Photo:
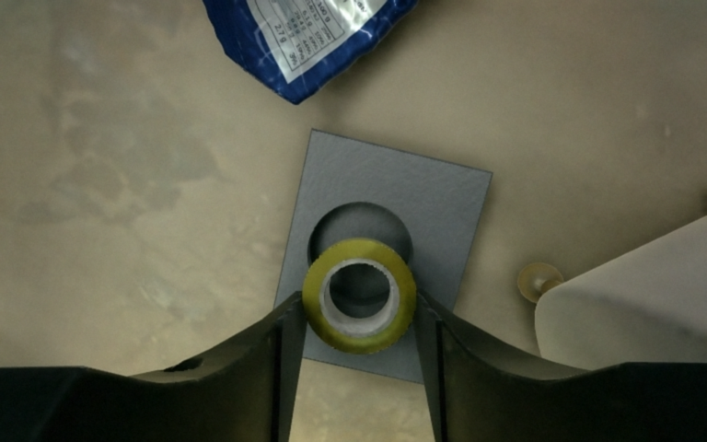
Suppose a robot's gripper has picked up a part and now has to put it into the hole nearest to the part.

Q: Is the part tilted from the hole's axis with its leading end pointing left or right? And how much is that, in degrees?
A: Right, 1 degree
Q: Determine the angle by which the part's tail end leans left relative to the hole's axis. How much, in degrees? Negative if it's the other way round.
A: 1
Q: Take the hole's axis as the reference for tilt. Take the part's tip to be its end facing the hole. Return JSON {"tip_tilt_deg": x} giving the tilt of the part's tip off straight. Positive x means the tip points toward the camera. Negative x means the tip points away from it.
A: {"tip_tilt_deg": -6}
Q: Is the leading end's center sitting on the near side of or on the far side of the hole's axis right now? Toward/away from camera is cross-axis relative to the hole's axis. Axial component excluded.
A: Far side
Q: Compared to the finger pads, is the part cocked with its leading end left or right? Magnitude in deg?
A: 0 degrees
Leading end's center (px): (359,288)
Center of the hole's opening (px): (360,254)
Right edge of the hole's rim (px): (413,251)
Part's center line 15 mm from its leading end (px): (359,296)
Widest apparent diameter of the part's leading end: 102 px
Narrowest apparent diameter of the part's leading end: 101 px
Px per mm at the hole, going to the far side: 2.0
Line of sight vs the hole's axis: 14 degrees
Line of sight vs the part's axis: 13 degrees
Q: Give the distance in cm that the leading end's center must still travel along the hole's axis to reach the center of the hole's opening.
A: Can't tell exactly when looking along the axis: probably 0.70 to 2.40 cm. A look from the side would help.
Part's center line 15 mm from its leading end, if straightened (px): (360,300)
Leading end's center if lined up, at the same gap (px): (360,259)
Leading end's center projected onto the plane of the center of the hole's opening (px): (359,281)
